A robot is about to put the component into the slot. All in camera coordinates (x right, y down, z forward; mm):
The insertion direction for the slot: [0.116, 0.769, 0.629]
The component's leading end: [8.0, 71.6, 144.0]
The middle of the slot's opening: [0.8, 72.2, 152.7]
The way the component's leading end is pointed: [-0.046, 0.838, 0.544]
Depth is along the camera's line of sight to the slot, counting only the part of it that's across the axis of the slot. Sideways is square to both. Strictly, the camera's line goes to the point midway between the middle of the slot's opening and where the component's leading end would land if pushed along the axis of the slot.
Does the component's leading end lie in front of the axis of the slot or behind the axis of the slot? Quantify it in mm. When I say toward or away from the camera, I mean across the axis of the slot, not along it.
in front, 7.7 mm

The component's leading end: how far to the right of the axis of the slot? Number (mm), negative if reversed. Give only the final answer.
6.5

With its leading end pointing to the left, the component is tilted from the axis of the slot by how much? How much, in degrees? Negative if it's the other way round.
10

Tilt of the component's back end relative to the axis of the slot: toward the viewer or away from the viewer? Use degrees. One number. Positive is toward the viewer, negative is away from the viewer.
-5
